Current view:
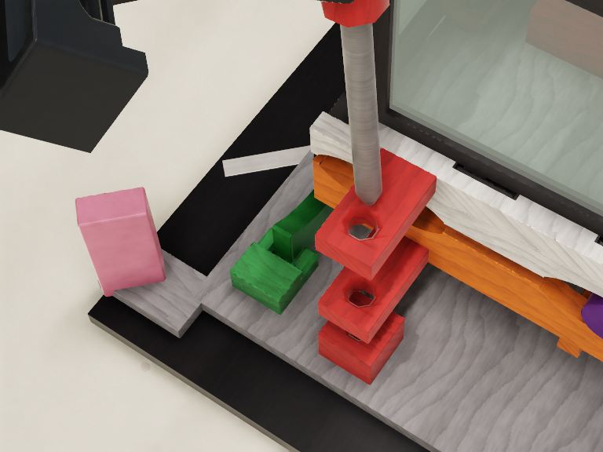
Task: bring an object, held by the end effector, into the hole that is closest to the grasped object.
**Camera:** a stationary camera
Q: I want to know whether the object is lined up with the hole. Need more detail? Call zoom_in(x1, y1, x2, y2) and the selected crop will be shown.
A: zoom_in(310, 120, 460, 270)
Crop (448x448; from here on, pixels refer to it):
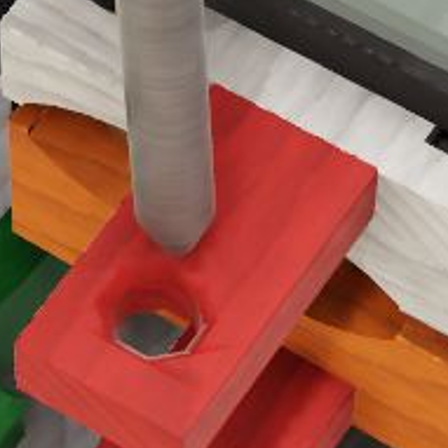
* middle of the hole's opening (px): [157, 310]
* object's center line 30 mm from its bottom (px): [163, 56]
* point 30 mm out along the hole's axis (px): [158, 145]
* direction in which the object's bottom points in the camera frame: [0.09, 0.57, 0.82]
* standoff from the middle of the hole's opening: 2.1 mm
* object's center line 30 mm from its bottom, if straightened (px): [180, 74]
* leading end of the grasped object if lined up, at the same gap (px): [157, 299]
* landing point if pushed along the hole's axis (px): [177, 254]
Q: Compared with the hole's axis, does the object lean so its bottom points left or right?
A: right
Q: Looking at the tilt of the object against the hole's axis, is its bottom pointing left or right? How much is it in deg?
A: right, 3°
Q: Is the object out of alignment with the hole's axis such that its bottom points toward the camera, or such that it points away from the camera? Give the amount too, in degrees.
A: toward, 4°
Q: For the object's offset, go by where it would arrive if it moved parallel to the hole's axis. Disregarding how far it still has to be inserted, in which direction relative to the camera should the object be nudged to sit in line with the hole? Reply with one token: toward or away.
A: toward
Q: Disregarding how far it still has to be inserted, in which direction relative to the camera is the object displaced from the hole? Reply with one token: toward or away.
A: away
